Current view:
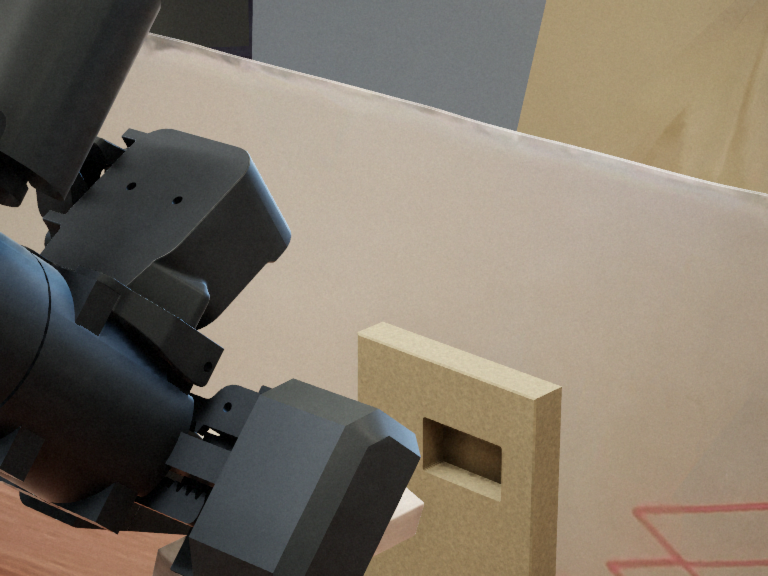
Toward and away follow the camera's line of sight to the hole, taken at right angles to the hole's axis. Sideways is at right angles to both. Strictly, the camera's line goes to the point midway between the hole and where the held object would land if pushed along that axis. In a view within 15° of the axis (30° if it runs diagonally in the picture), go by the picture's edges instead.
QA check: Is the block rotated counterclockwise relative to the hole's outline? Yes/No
No

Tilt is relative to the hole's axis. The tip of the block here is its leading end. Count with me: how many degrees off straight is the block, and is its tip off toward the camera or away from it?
2 degrees, toward the camera.

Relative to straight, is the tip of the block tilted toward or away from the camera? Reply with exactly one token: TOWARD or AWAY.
TOWARD
